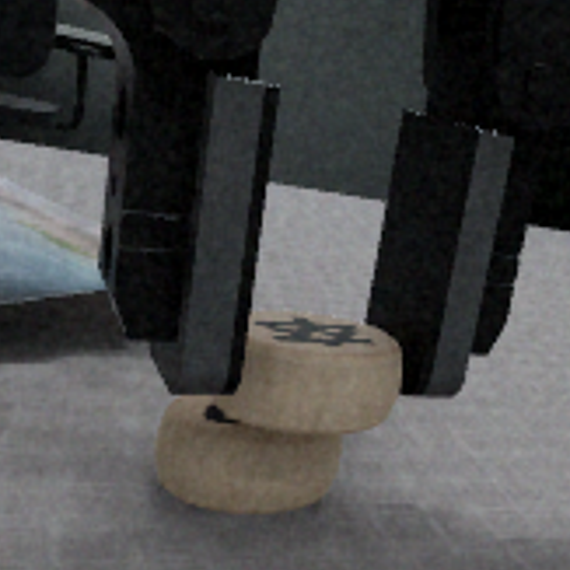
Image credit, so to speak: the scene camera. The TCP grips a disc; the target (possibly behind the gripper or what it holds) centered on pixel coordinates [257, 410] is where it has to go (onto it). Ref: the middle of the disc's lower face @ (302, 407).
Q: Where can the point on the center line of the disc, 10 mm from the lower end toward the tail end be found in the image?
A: (313, 336)
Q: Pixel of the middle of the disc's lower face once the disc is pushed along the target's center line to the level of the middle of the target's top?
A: (297, 433)
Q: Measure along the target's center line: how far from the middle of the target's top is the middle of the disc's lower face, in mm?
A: 3.9 mm
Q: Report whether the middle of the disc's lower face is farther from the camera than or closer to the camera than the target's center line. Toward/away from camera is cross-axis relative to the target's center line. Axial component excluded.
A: Closer
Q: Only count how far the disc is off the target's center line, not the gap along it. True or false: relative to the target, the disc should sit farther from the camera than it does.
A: True
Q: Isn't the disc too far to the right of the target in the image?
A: Yes
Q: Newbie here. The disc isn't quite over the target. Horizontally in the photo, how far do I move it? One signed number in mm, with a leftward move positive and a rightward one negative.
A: +5.7 mm
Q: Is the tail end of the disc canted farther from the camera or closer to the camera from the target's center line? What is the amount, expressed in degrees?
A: Farther, 1°
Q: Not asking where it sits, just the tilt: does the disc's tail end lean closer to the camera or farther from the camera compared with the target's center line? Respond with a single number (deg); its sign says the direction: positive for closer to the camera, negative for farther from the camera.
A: -1
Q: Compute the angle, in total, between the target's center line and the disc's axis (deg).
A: 1°
